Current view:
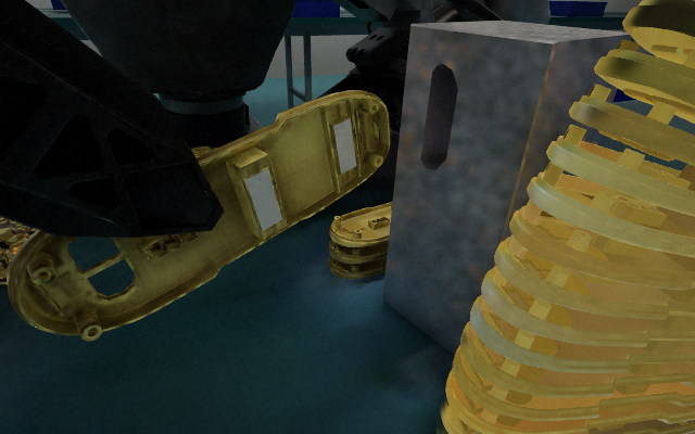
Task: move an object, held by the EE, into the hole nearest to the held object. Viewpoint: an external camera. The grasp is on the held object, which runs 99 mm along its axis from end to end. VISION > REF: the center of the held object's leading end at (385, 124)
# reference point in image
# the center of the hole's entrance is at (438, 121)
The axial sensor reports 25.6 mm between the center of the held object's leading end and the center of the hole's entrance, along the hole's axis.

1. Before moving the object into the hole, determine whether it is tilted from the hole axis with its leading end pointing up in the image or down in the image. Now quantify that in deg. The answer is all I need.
11° up
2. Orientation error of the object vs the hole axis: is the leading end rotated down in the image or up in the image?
Up
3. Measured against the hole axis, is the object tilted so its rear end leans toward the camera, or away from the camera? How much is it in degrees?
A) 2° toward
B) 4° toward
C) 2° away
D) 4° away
D
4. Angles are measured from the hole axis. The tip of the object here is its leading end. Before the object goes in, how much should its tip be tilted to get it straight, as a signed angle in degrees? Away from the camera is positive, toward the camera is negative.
+4°
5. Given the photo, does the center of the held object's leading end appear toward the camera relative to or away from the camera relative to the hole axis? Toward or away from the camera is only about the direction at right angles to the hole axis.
Toward
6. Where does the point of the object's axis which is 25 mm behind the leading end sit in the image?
(322, 158)
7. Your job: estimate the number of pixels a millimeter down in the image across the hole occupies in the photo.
3.0
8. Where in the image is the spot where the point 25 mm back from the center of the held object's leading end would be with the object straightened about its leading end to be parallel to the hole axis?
(319, 140)
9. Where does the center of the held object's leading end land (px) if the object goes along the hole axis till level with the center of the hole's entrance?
(439, 112)
